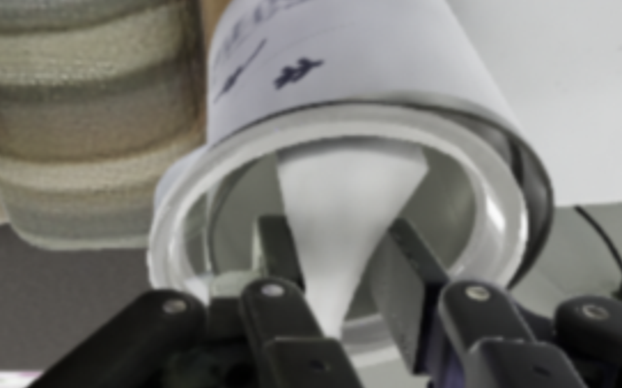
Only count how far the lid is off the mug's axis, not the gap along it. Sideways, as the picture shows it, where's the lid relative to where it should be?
Too far left

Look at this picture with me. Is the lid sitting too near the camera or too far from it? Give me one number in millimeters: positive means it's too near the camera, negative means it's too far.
+9.1 mm

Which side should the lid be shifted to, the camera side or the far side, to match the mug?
The far side, 9.1 mm.
